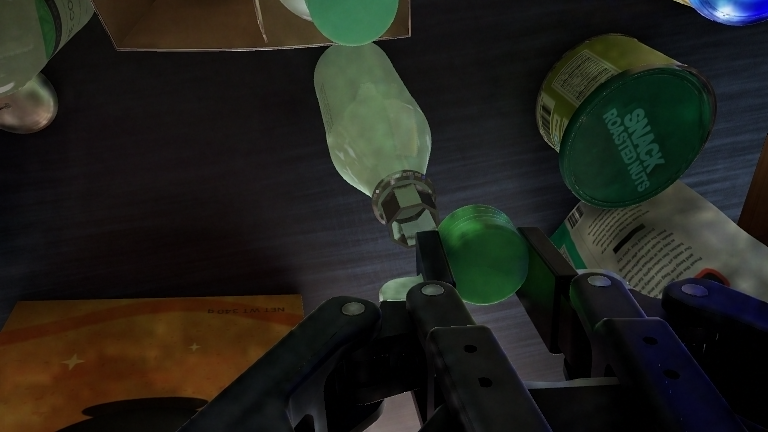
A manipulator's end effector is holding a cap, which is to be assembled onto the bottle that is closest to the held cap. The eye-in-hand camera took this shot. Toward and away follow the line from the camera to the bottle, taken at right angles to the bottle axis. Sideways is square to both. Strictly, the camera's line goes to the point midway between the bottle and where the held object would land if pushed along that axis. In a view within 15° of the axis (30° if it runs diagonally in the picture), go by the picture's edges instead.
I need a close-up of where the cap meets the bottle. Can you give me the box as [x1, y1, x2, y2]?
[300, 80, 540, 320]
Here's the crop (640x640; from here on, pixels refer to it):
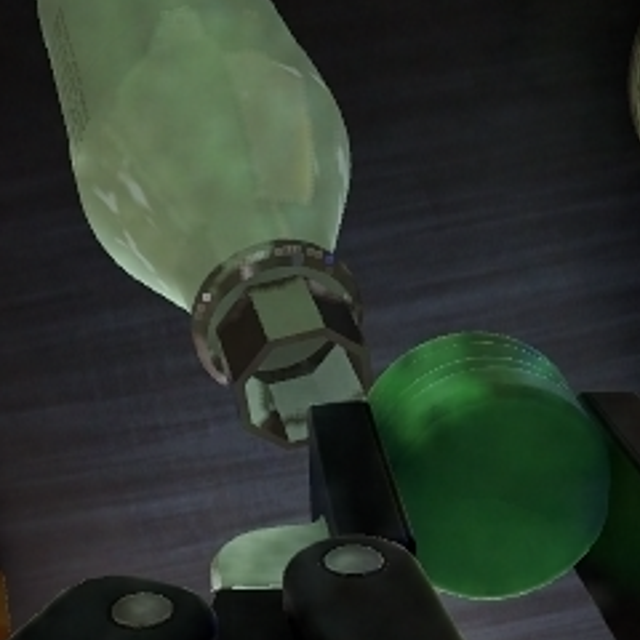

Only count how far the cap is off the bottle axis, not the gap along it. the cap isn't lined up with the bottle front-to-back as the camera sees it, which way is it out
forward, toward the camera

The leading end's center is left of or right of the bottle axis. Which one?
right

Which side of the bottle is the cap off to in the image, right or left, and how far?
Right, 15.7 mm

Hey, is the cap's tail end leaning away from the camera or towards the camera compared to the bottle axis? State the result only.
towards

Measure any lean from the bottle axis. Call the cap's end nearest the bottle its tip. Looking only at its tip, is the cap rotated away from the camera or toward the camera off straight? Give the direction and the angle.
Away from the camera, 15.1°
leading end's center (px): (462, 431)
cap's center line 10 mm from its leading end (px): (481, 466)
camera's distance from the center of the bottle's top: 20.3 cm
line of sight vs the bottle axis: 37.4 degrees
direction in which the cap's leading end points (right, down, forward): [-0.06, -0.35, 0.93]
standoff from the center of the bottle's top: 3.08 cm
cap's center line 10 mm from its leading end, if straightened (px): (491, 483)
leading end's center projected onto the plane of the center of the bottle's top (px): (389, 296)
